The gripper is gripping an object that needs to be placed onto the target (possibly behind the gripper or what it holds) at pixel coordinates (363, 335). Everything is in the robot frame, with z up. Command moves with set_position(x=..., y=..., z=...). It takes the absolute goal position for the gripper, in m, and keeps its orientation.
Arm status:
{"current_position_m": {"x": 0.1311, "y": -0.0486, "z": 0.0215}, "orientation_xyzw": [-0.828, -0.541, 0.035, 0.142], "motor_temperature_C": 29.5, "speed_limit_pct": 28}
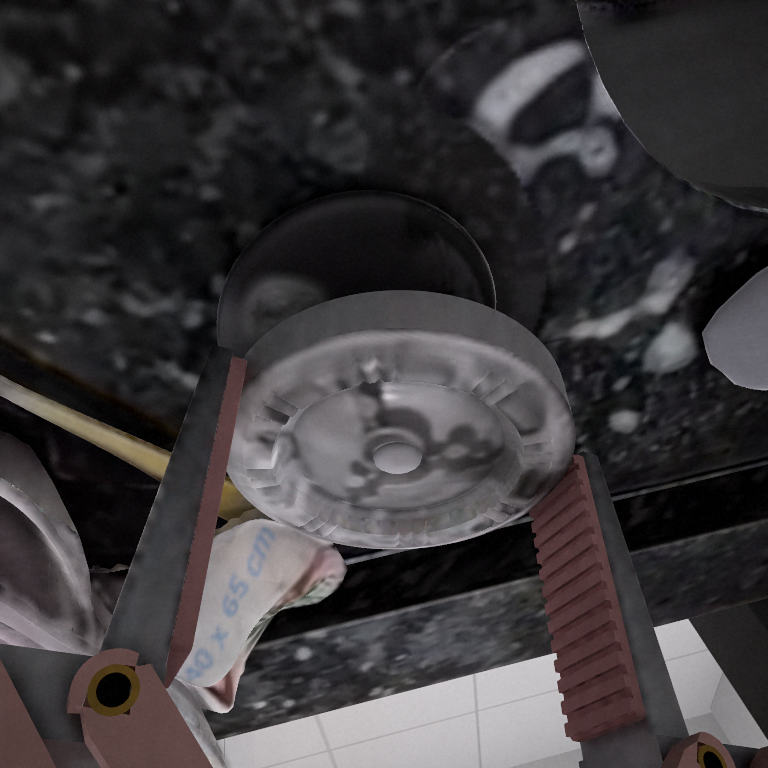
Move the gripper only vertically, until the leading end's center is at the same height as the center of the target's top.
set_position(x=0.1311, y=-0.0486, z=0.0018)
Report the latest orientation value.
[-0.828, -0.541, 0.035, 0.142]
